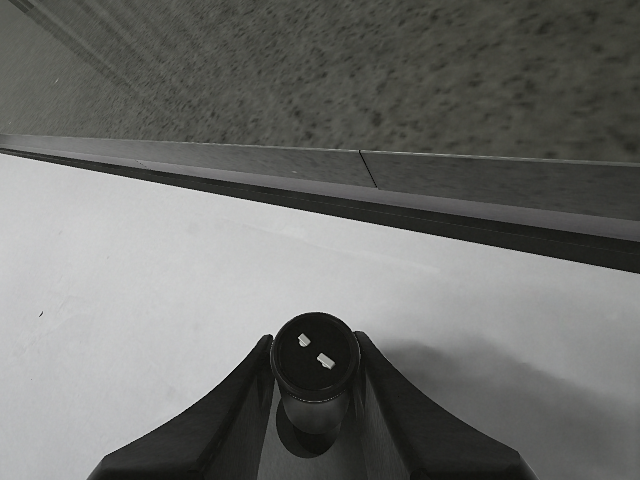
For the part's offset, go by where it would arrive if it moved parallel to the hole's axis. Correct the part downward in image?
Yes
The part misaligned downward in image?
No
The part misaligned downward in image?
No
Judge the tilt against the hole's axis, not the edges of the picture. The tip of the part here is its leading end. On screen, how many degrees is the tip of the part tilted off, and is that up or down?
11°, down
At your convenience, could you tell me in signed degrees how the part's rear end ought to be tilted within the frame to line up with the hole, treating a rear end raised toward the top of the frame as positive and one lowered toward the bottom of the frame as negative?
-11°
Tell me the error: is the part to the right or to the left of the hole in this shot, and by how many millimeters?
To the right, 4.2 millimeters
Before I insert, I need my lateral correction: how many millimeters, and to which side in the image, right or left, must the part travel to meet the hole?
4.2 mm, left
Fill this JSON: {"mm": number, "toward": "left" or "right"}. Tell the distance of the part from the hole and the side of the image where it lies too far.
{"mm": 4.2, "toward": "right"}
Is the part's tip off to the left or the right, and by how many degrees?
The left, 11°
